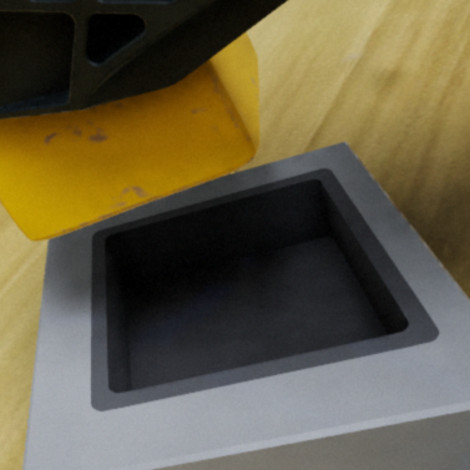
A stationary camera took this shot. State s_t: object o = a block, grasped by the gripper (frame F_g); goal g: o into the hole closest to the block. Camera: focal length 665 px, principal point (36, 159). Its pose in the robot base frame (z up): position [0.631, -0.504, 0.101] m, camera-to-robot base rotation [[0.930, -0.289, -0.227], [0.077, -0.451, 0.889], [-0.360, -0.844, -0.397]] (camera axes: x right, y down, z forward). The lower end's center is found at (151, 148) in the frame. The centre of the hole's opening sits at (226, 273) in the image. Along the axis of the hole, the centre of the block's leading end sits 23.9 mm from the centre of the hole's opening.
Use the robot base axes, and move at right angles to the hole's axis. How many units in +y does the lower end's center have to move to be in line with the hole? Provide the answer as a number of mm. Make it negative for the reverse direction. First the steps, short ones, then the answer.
Move right ≈ 5.5 mm, along [1.00, 0.04, 0.00]
Move away from the camera ≈ -8.2 mm, along [-0.04, 1.00, 0.00]
y: 5.5 × 0.04 + -8.2 × 1.0 = -8.0 mm
=> -8.0
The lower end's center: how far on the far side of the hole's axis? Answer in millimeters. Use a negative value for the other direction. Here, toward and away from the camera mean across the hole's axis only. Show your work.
Lower end at (151, 148), hole at (226, 273)
Gap along the axis ≈ 23.9 mm
Pushed straight in, it lands at (188, 255)
Its miss has a component of 27.2 px away from the camera
Scale that way ≈ 3.32 px/mm
Offset = 27.2 / 3.32 = 8.2 mm
=> 8.2
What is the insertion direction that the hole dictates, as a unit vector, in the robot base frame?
[0.00, 0.00, -1.00]
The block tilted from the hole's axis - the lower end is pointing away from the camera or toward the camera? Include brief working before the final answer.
If it were straight, the block would be seen about 64° from end-on
It's seen about 68° from end-on
Its rear end leans 68 - 64 = 4° away from the camera, so its lower end points toward the camera
=> toward
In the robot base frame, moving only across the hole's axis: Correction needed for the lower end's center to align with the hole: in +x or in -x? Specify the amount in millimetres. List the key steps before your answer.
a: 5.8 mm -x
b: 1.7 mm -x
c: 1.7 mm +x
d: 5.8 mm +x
Move right ≈ 5.5 mm, along [1.00, 0.04, 0.00]
Move away from the camera ≈ -8.2 mm, along [-0.04, 1.00, 0.00]
x: 5.5 × 1.0 + -8.2 × -0.04 = 5.8 mm
=> d
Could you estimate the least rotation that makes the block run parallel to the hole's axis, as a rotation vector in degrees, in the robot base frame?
[3, 11, 0]
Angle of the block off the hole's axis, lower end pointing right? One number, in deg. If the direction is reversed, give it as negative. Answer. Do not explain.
11
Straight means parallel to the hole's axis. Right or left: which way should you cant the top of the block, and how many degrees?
Right, 11 degrees
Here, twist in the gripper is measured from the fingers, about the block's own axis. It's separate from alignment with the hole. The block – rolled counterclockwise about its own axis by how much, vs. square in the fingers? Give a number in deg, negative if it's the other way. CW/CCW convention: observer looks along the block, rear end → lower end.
1
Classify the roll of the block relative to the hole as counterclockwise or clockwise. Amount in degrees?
clockwise, 11°
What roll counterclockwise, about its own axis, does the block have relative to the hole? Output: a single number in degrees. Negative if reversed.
-11
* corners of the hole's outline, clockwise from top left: (104, 236), (318, 177), (413, 329), (108, 395)
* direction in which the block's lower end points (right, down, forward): [0.53, 0.79, 0.30]
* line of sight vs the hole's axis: 52°
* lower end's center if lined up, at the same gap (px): (190, 159)
